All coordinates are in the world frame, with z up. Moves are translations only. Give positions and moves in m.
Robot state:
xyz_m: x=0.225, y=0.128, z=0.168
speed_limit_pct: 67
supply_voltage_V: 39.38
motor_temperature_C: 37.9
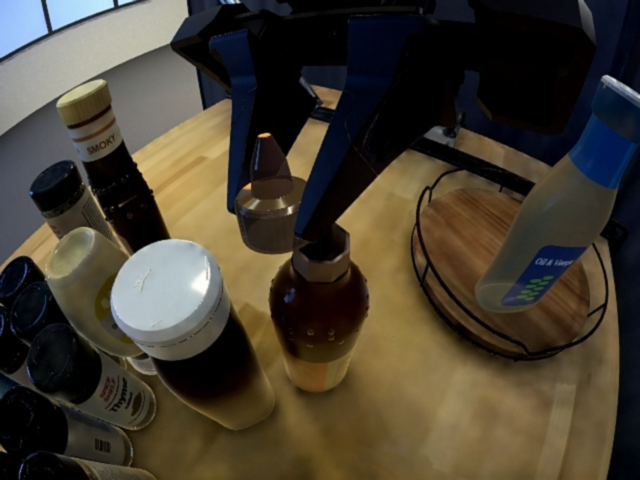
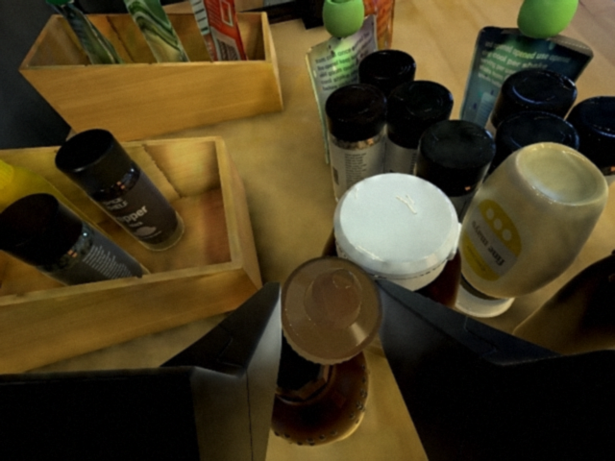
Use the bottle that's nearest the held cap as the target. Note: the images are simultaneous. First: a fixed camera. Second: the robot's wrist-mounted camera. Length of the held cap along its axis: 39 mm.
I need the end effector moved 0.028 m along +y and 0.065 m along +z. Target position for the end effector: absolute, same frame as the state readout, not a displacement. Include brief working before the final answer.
Now at x=0.225, y=0.128, z=0.168
Move by x=0.000, y=0.028, z=0.065
x: 0.225 + 0.000 = 0.225
y: 0.128 + 0.028 = 0.156
z: 0.168 + 0.065 = 0.233
=> x=0.225, y=0.156, z=0.233
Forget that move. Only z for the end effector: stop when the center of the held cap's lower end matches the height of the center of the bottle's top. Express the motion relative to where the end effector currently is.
x=0.000, y=0.000, z=-0.007
